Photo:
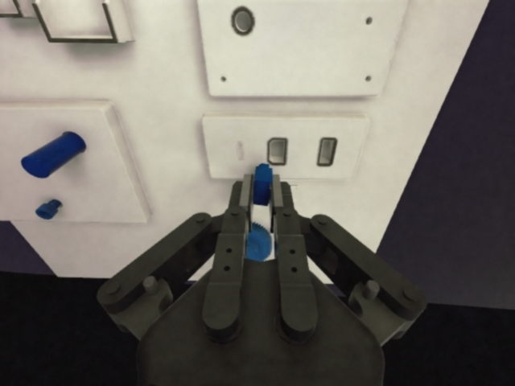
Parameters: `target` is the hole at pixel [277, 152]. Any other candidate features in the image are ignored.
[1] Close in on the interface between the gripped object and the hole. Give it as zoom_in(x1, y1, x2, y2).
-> zoom_in(210, 120, 310, 220)
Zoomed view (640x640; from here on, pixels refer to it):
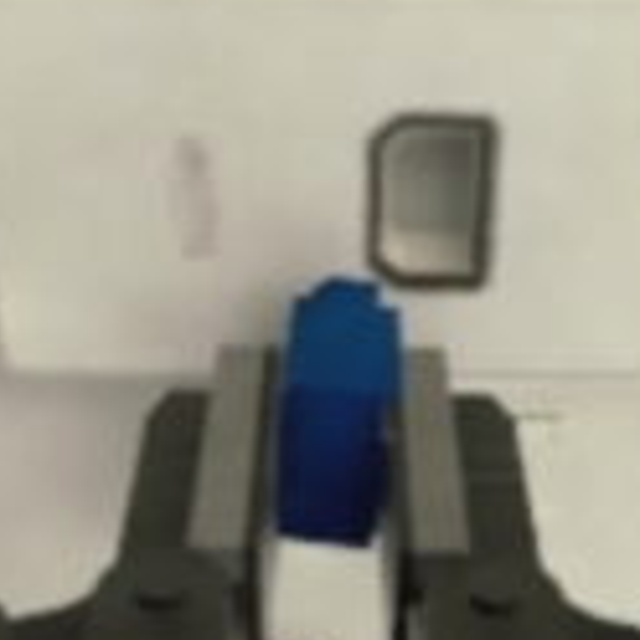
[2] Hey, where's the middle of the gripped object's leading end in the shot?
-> (336, 337)
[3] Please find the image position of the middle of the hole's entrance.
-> (429, 205)
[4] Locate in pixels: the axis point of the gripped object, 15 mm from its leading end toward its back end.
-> (333, 409)
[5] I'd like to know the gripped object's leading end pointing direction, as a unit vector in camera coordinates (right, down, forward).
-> [0.04, -0.61, 0.79]
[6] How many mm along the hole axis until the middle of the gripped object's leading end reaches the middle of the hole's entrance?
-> 7.9 mm
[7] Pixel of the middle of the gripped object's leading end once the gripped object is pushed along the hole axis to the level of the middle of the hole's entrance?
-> (337, 303)
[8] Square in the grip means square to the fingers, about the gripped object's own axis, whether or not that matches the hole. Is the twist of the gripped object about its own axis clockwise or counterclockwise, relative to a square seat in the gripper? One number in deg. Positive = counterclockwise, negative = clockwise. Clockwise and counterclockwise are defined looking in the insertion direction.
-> -7.6
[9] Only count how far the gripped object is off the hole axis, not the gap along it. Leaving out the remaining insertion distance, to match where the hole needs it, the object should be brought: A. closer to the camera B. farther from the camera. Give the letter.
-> A
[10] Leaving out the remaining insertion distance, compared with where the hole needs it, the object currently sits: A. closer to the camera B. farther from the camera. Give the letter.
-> B
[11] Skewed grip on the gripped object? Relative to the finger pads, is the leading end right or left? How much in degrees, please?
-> 1.0 deg right
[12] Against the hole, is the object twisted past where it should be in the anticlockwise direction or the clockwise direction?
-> clockwise
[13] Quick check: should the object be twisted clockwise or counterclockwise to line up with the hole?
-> counterclockwise
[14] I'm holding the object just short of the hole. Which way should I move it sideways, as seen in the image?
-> Right.
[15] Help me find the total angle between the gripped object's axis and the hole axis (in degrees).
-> 0.7
